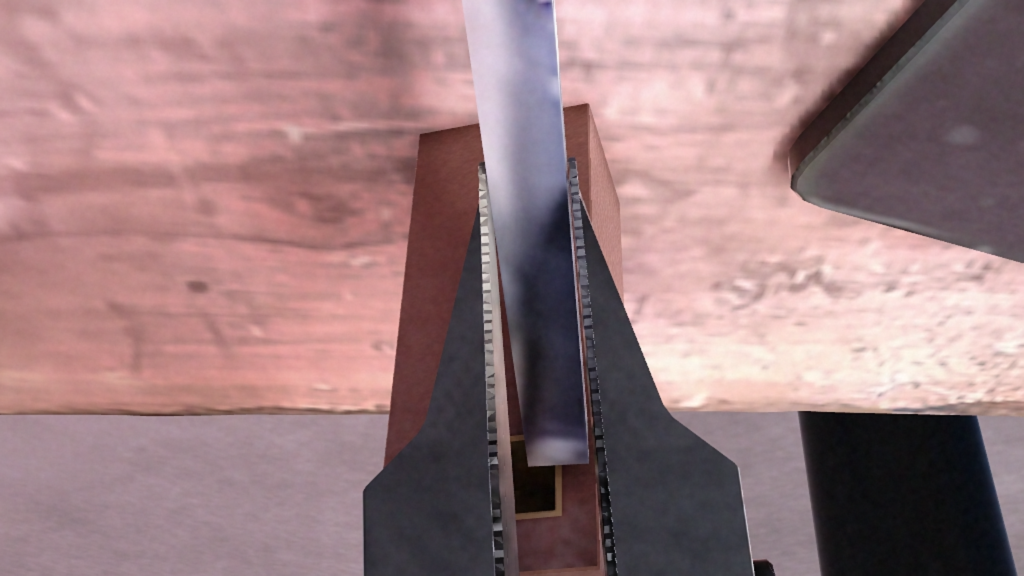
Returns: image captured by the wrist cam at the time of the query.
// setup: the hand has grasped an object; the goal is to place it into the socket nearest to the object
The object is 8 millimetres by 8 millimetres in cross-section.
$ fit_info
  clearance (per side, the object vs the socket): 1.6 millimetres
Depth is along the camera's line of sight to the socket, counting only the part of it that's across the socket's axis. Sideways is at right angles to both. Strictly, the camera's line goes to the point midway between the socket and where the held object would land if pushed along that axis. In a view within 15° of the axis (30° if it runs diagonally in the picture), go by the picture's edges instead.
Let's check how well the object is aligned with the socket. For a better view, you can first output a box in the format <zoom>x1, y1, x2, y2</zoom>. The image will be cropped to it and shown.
<zoom>460, 220, 760, 520</zoom>
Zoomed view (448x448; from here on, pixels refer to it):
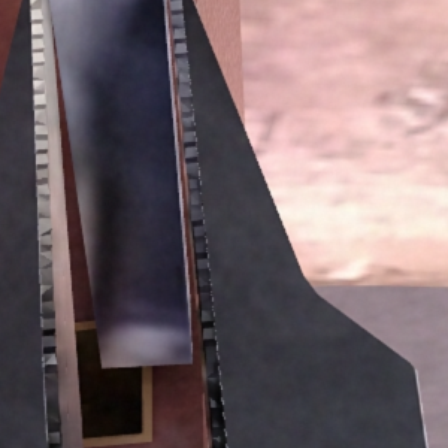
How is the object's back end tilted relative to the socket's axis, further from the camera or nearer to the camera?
further
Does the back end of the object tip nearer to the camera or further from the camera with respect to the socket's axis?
further
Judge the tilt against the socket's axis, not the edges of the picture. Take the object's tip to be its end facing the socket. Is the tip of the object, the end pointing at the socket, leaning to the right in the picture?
No
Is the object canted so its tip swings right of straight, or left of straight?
Left
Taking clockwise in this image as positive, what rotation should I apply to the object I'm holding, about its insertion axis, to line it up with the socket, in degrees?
+3°
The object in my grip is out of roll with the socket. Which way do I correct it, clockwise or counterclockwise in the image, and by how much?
Clockwise, by 3°.
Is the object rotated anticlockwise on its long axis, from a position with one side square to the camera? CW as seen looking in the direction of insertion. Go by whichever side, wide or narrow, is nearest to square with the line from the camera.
no
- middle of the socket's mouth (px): [84, 383]
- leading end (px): [146, 330]
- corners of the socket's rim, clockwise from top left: [30, 335], [142, 323], [142, 433], [25, 443]
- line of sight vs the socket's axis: 30°
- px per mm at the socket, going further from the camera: 9.3
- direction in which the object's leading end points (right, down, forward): [0.10, 0.74, 0.67]
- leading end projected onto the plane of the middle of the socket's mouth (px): [166, 368]
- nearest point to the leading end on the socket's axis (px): [61, 346]
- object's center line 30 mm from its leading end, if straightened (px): [50, 149]
